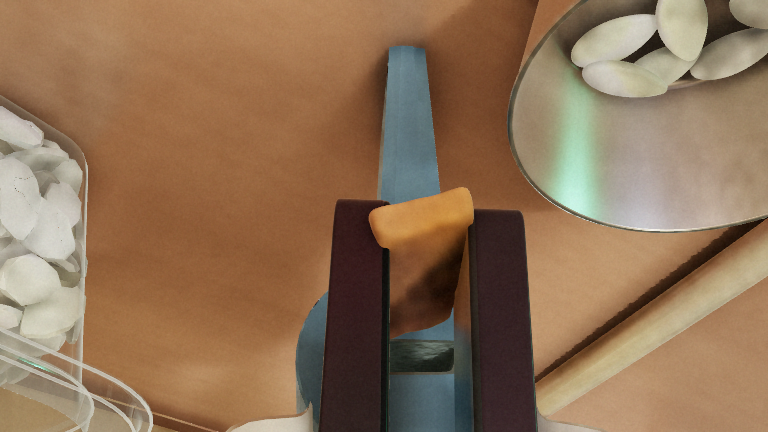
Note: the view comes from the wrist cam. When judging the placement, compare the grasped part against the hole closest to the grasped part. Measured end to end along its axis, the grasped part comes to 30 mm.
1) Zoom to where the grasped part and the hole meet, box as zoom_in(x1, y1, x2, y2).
zoom_in(250, 62, 620, 432)
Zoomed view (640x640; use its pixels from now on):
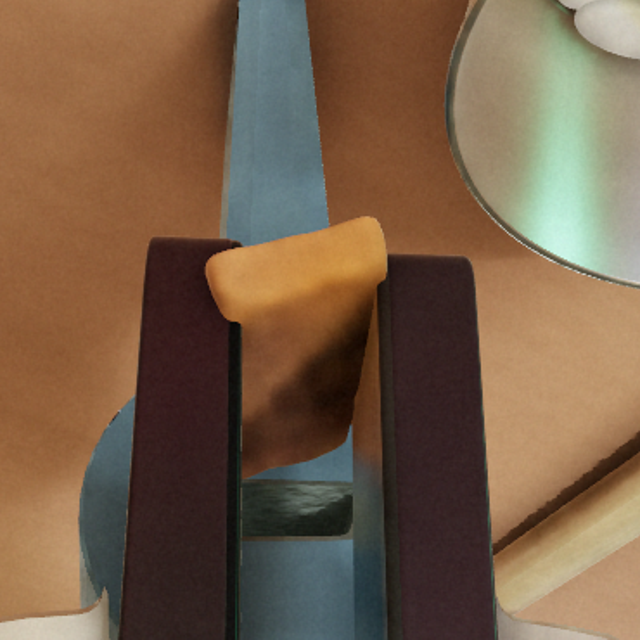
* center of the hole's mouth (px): [286, 510]
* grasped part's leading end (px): [276, 453]
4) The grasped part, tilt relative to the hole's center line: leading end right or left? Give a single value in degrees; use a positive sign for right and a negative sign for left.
1
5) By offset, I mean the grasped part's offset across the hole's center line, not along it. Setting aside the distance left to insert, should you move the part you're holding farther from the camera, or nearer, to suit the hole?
Farther
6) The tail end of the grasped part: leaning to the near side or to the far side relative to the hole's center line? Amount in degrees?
near side, 4°
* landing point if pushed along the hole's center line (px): [263, 530]
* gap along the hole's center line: 13.4 mm
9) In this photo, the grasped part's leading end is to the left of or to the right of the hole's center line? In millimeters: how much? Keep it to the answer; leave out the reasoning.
left, 1.7 mm
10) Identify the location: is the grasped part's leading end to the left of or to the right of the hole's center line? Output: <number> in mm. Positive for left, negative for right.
1.7
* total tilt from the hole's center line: 5°
